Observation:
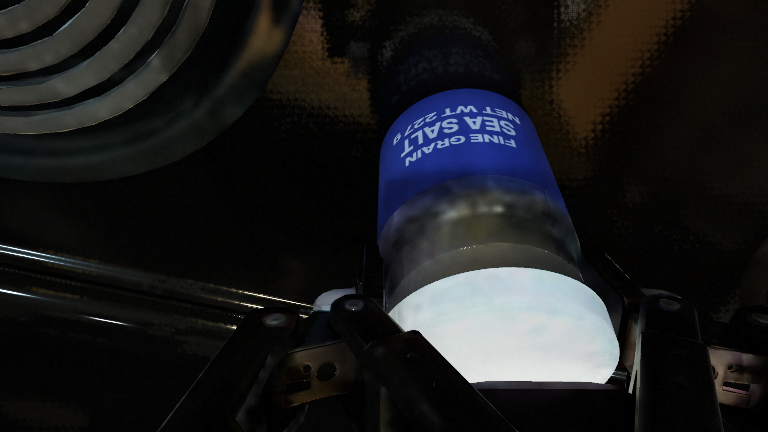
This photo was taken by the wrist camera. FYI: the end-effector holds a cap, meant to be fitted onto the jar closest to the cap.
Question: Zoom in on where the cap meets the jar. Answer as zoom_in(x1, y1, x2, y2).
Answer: zoom_in(320, 82, 670, 432)
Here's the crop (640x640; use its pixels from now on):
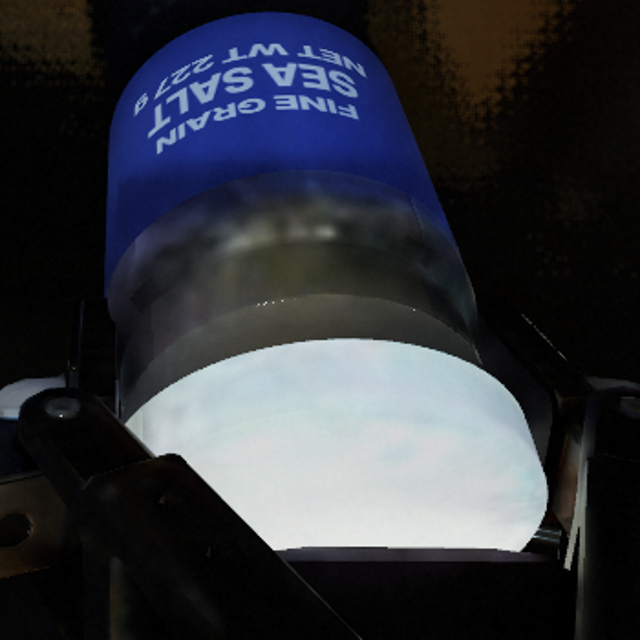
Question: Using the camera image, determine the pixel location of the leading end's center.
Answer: (311, 469)
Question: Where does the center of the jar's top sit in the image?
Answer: (302, 426)
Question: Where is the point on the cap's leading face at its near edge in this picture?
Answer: (286, 341)
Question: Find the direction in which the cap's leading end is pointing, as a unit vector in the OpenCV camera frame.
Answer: [-0.01, -0.70, 0.72]
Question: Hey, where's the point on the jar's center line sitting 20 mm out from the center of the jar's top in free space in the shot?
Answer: (324, 538)
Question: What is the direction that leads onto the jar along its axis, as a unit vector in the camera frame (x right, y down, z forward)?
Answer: [0.00, -0.66, 0.75]
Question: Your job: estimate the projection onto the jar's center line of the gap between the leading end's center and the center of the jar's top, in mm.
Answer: 5.1 mm
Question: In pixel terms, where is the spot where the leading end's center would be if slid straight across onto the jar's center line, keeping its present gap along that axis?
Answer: (307, 452)
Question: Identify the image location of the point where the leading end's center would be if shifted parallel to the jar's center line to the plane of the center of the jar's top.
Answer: (305, 443)
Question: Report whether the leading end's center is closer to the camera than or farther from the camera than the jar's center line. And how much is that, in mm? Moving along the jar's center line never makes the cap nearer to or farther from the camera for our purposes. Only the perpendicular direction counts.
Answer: farther, 4.7 mm
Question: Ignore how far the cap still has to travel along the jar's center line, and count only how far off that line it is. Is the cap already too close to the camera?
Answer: No
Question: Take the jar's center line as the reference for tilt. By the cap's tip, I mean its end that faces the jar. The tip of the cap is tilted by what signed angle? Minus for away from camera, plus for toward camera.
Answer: +3°
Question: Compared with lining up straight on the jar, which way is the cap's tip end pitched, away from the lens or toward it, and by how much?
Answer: Toward the lens, 3°
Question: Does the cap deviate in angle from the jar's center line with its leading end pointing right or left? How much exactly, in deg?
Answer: right, 1 deg
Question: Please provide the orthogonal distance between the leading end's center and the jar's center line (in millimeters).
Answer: 4.7 mm
